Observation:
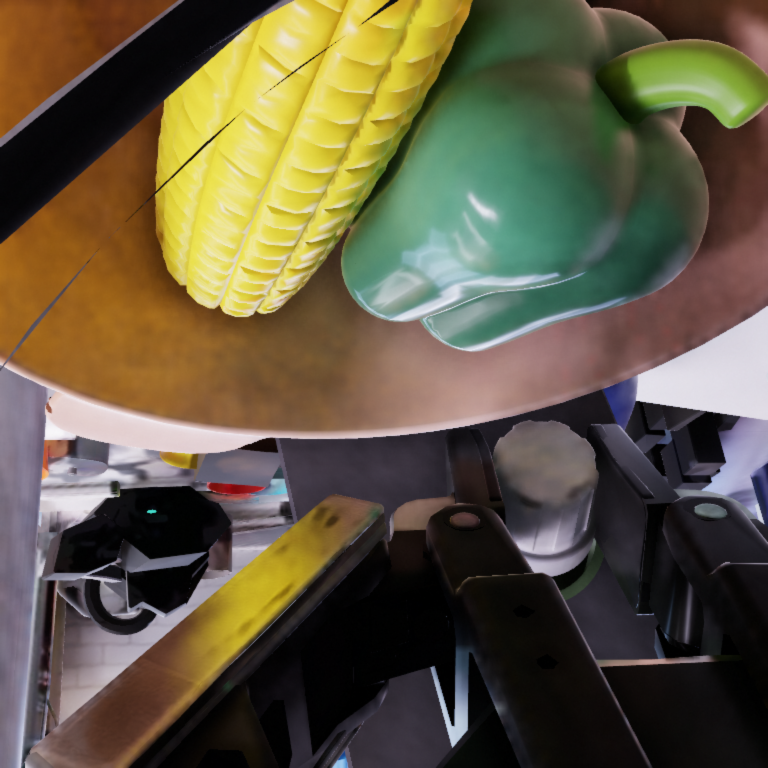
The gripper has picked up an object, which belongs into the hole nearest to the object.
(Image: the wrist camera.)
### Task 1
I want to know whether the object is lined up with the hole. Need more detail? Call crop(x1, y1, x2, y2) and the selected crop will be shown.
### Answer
crop(430, 400, 640, 610)
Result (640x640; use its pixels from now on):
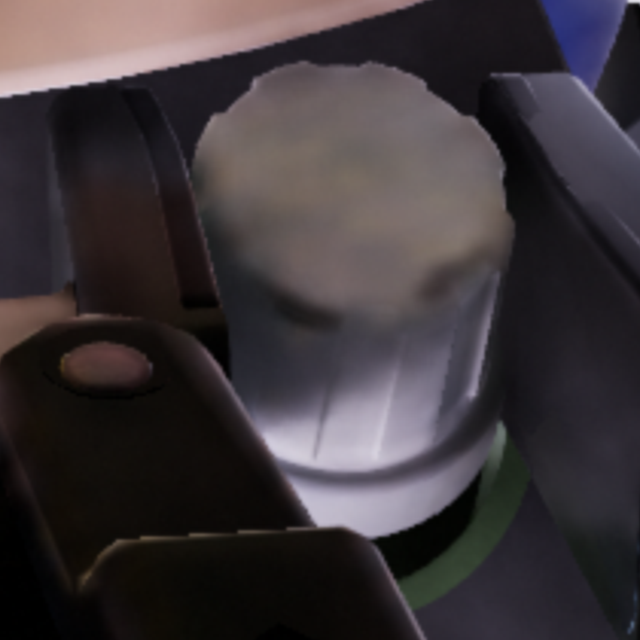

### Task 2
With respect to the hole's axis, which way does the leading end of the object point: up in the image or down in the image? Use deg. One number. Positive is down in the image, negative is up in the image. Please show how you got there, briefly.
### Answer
Leading end at (316,374)
20 mm back along its center line: (347,223)
If it were straight, that would be at (334,303)
The difference has a component of 82.0 px up in the image
At about 15.61 px/mm, that's 82.0 / 15.61 = 5.3 mm
Its tail end leans asin(5.3 / 20) = 15° that way, so its leading end points down in the image
Final answer: 15

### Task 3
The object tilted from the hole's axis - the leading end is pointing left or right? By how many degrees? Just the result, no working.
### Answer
left, 4°

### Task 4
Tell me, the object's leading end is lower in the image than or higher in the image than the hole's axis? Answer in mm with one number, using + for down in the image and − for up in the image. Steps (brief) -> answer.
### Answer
Leading end at (316,374), hole at (309,394)
Gap along the axis ≈ 6.3 mm
Pushed straight in, it lands at (311,393)
Its miss has a component of 0.5 px up in the image
Scale that way ≈ 13.86 px/mm
Offset = 0.5 / 13.86 = 0.0 mm
Final answer: 0.0

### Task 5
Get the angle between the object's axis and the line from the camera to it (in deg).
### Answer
29°

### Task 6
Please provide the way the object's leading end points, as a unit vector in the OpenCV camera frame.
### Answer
[0.05, 0.61, 0.79]

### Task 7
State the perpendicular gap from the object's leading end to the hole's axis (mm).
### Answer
0.1 mm
